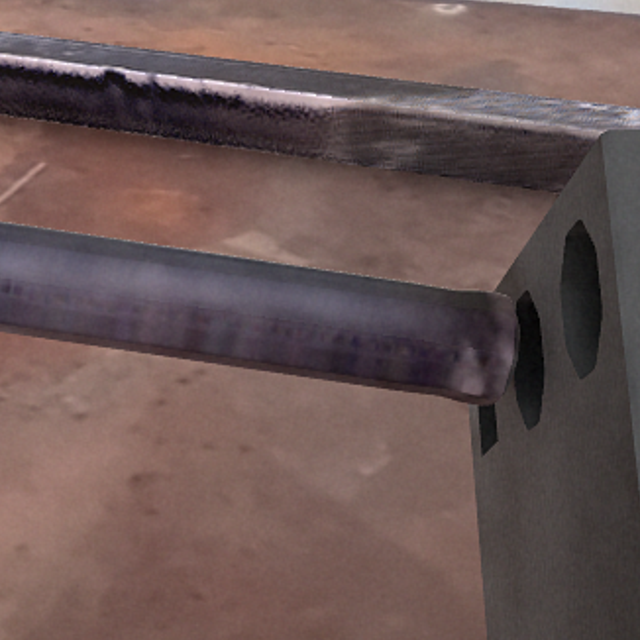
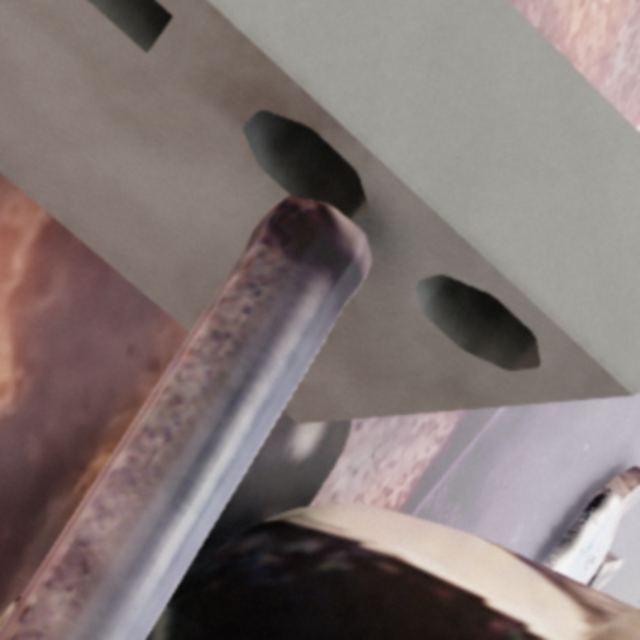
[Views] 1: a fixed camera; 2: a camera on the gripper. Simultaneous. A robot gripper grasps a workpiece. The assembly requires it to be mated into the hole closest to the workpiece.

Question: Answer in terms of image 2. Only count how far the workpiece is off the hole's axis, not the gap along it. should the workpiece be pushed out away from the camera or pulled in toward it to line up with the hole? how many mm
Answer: pulled in toward the camera, 1.3 mm

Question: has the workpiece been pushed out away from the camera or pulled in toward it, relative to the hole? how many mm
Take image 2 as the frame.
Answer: pushed out away from the camera, 1.3 mm

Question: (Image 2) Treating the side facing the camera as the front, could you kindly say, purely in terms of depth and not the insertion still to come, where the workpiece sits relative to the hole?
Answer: Behind it

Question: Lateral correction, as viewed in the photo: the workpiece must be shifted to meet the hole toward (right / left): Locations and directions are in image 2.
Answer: Left

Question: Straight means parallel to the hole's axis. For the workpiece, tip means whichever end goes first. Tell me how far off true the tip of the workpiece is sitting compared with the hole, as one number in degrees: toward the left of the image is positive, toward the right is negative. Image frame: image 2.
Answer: 5°

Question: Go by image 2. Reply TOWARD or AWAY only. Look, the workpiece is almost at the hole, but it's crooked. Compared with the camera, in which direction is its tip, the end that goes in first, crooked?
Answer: AWAY
